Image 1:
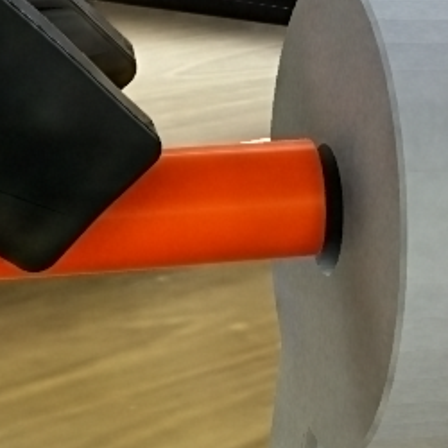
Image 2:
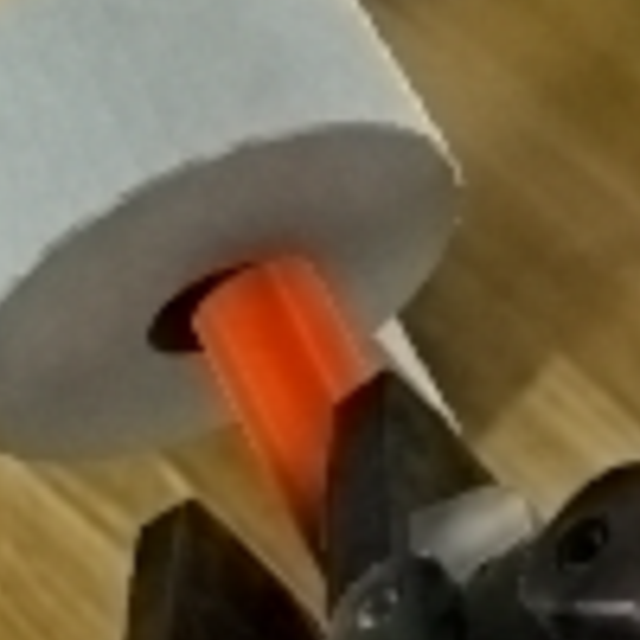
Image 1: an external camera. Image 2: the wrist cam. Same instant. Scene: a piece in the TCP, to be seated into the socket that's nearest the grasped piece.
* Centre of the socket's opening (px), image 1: (324, 209)
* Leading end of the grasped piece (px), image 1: (313, 196)
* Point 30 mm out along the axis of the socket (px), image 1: (91, 216)
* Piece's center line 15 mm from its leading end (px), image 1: (193, 205)
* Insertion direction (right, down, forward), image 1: [0.94, 0.00, 0.33]
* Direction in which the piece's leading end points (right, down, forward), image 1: [0.96, -0.04, 0.28]
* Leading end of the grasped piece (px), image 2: (251, 294)
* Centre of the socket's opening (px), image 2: (216, 310)
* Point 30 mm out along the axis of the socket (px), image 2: (332, 534)
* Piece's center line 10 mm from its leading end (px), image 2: (291, 371)
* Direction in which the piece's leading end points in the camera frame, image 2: [-0.45, -0.83, 0.34]
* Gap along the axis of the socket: 4 mm
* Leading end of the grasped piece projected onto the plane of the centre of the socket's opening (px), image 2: (238, 268)
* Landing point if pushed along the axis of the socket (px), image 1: (341, 195)
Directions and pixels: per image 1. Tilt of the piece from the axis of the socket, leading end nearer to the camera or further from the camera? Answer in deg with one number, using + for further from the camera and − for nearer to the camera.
-3
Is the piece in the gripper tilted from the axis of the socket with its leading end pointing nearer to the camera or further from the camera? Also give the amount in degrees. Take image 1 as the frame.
3 degrees nearer
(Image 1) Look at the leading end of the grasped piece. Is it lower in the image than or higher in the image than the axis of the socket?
Higher
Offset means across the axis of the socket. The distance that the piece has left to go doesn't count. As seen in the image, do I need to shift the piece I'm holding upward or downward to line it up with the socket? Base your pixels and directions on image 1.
downward
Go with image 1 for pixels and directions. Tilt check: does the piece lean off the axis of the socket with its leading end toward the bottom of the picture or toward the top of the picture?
Up
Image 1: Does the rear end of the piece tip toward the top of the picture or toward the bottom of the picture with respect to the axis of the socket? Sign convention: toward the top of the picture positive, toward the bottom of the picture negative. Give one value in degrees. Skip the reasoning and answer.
-2
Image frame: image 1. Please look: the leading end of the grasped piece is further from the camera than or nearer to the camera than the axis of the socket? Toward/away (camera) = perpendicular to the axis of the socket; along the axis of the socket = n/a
Nearer
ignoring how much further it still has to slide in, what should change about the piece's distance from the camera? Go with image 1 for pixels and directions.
make it farther
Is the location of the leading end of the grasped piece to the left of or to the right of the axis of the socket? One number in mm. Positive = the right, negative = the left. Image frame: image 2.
4
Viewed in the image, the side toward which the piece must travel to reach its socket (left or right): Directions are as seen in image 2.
Left
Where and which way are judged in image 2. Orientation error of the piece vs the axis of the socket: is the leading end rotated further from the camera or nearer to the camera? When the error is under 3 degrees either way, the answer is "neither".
Nearer
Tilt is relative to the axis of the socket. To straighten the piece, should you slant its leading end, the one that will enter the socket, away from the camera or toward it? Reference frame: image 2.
away
